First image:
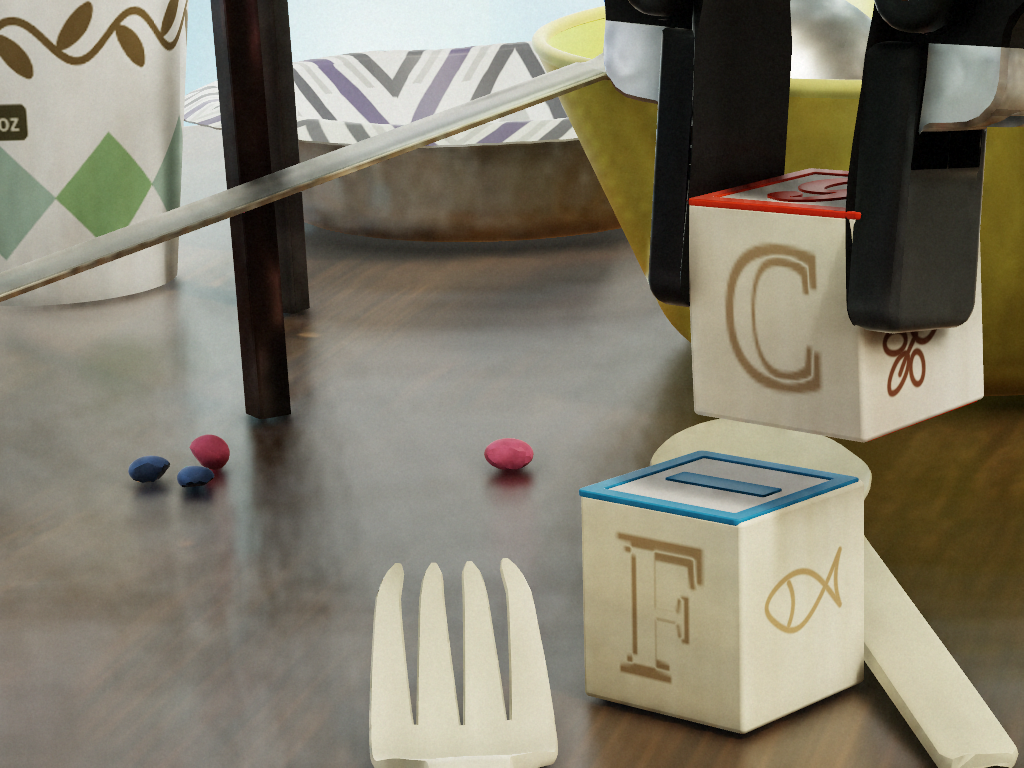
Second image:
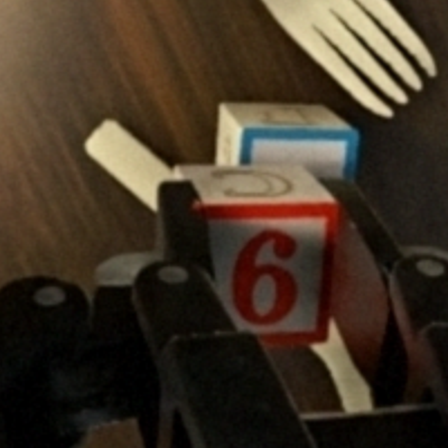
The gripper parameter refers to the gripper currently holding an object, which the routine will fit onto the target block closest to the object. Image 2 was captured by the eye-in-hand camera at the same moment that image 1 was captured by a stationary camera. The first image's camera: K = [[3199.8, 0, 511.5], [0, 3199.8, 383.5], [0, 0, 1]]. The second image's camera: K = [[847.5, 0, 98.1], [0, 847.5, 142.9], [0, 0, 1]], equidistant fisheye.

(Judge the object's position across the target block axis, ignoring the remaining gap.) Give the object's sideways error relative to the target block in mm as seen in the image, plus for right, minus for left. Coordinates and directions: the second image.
-16.0 mm
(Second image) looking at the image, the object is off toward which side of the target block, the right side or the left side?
the left side
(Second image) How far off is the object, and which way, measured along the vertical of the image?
6.2 mm toward the bottom
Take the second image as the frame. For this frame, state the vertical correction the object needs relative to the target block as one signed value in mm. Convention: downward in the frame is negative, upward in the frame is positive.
+6.2 mm
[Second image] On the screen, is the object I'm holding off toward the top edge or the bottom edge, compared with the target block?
bottom
